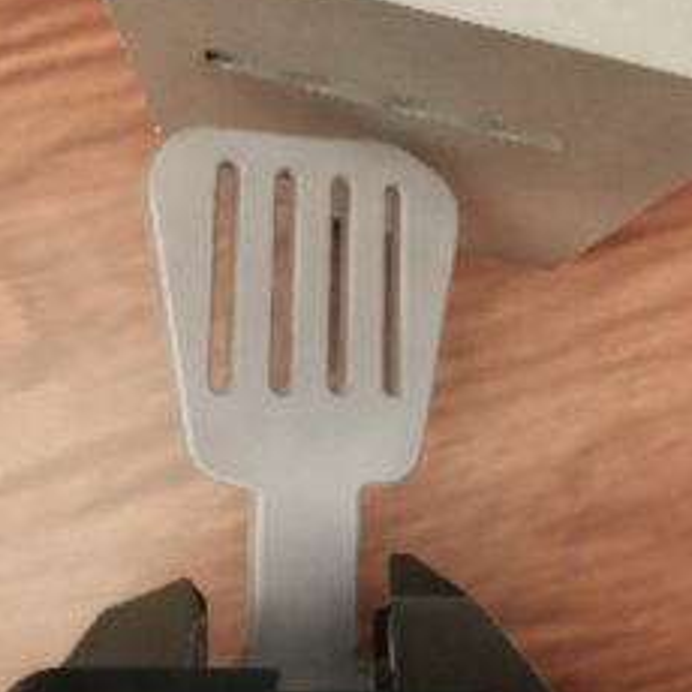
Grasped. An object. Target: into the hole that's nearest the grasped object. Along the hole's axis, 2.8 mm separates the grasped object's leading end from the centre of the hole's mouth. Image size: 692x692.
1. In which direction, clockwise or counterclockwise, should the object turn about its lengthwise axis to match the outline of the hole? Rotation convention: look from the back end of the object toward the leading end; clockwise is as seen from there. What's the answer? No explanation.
Counterclockwise
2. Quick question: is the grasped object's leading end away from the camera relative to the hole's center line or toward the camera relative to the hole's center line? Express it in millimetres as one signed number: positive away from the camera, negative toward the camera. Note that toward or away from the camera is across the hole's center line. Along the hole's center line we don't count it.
+8.5
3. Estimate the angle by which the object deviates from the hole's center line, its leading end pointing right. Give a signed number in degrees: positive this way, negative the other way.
-12
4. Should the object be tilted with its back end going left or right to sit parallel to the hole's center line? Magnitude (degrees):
Left, 12°
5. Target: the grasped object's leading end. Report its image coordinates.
(312, 131)
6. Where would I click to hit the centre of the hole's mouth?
(387, 102)
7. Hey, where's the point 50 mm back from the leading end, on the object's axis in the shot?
(301, 576)
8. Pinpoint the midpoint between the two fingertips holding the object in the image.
(293, 669)
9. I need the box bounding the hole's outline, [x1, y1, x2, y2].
[203, 48, 574, 152]
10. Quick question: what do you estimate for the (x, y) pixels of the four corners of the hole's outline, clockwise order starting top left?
(203, 48), (574, 141), (564, 152), (206, 63)
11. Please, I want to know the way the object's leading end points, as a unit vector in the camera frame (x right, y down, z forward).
[0.02, -0.99, 0.13]
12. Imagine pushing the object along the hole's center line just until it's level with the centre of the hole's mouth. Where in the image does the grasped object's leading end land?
(317, 108)
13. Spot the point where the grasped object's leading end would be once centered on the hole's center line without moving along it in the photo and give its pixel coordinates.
(382, 126)
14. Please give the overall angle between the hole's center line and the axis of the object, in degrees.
12°
